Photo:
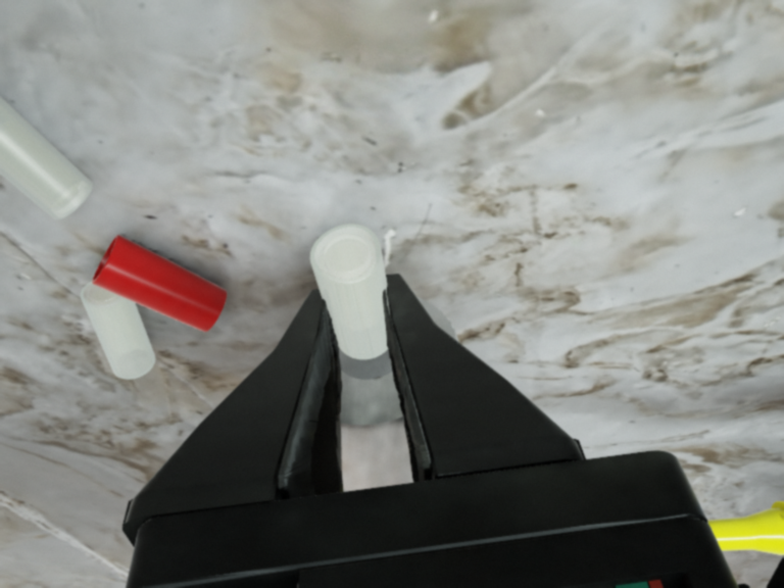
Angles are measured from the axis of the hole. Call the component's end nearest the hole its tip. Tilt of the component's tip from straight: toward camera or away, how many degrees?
Away, 16°
